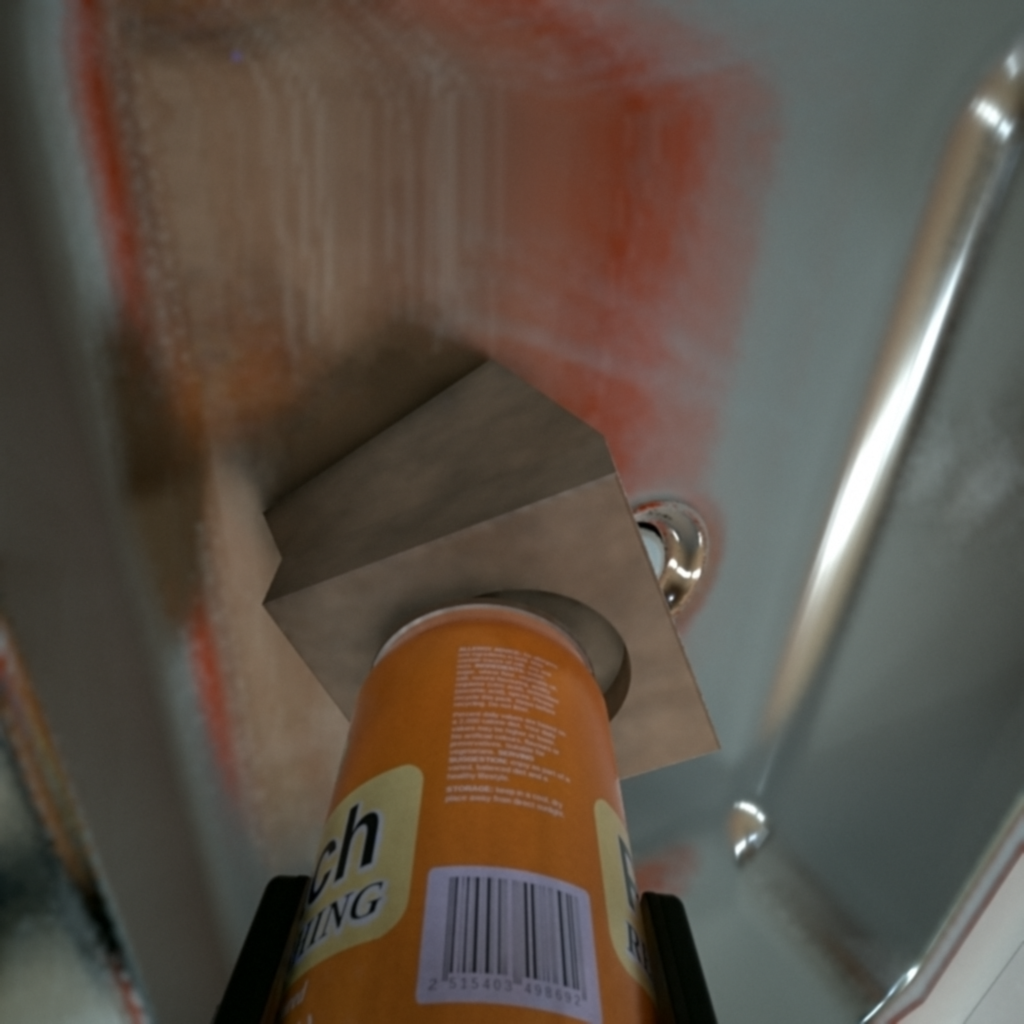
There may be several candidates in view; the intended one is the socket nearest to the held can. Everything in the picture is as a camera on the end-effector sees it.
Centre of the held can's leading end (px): [482, 687]
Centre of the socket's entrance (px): [518, 681]
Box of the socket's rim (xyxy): [404, 589, 631, 759]
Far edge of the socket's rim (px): [518, 760]
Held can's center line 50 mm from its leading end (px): [474, 885]
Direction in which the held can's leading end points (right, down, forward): [-0.01, -0.48, 0.87]
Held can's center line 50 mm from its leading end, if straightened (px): [482, 888]
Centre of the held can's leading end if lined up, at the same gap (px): [518, 696]
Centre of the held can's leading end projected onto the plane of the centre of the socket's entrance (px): [482, 671]
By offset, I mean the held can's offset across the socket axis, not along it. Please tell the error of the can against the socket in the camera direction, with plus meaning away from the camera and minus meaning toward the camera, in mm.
-3.6 mm
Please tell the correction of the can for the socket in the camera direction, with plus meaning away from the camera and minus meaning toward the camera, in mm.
+3.6 mm
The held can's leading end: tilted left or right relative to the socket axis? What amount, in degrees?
Right, 1°
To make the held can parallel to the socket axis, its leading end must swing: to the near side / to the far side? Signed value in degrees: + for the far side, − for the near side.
-1
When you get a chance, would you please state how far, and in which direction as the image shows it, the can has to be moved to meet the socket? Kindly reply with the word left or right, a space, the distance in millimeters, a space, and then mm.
right 8.6 mm
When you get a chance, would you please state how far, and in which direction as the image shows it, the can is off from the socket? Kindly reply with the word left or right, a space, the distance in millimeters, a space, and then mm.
left 8.6 mm
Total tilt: 2°
